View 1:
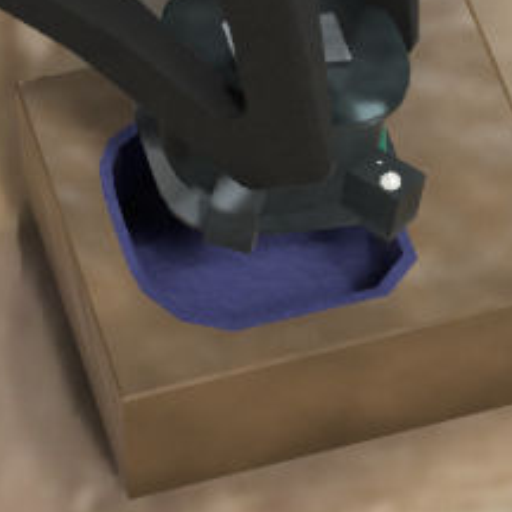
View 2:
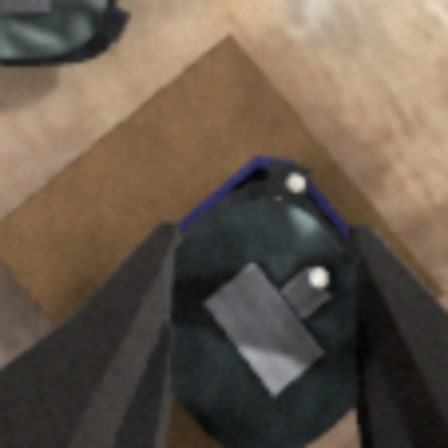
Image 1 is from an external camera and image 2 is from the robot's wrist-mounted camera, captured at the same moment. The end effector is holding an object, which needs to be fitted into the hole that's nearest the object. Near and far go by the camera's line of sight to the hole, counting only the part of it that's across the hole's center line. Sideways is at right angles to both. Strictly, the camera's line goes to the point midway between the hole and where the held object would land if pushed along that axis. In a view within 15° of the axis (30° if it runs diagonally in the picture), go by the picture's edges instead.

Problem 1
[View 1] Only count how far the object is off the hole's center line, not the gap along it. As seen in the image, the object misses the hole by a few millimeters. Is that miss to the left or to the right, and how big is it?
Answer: To the right, 2.7 mm
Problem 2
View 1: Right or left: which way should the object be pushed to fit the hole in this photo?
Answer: It should be pushed to the left.
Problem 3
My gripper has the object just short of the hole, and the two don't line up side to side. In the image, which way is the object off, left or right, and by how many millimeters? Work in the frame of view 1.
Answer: Right, 2.7 mm
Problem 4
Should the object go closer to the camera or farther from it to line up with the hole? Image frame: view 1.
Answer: Farther
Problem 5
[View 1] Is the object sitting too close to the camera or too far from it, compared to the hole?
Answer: Too close
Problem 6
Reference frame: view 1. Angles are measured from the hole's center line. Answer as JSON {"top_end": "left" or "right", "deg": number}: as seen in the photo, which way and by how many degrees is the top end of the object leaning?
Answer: {"top_end": "right", "deg": 9}
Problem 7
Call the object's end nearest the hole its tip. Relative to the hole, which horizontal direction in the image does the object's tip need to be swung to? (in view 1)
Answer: Right
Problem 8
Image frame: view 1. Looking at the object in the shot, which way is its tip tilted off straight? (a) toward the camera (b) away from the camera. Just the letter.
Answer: a
